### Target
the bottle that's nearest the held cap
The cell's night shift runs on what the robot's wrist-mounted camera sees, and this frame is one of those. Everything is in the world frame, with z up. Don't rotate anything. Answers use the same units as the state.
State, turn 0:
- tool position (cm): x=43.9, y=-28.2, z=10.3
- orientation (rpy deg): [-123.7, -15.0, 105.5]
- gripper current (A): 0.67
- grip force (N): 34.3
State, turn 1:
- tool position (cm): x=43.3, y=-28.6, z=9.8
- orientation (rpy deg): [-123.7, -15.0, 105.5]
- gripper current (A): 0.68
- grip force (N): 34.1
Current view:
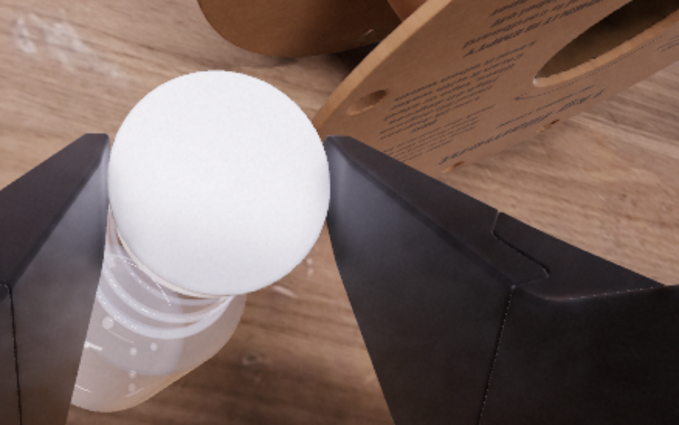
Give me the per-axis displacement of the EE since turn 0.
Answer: x=-0.6, y=-0.4, z=-0.5
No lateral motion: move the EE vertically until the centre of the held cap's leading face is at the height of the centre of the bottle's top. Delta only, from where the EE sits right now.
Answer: x=0.0, y=0.0, z=-0.9
